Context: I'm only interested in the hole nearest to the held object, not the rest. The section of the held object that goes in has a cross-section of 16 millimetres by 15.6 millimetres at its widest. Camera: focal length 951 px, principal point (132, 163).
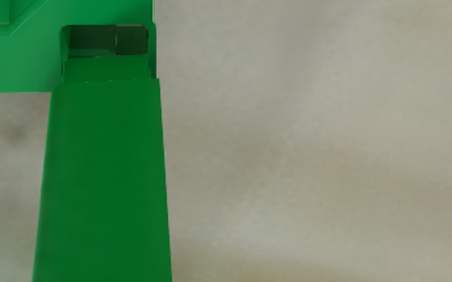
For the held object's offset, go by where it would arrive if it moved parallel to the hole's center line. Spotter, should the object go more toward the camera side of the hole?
Yes
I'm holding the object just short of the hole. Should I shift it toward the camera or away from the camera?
I should shift it toward the camera.
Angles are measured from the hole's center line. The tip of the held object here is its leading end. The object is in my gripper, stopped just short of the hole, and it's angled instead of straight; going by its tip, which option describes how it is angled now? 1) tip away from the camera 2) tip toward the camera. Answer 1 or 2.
1
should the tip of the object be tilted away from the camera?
no
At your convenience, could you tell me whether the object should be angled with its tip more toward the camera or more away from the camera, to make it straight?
Toward
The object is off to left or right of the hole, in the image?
Right
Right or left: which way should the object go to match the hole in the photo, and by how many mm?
Left, 0.9 mm
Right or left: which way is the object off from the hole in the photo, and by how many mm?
Right, 0.9 mm
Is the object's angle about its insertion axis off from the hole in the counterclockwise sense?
Yes.
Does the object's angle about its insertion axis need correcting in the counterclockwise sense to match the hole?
No.
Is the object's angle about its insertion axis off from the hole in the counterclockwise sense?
Yes.
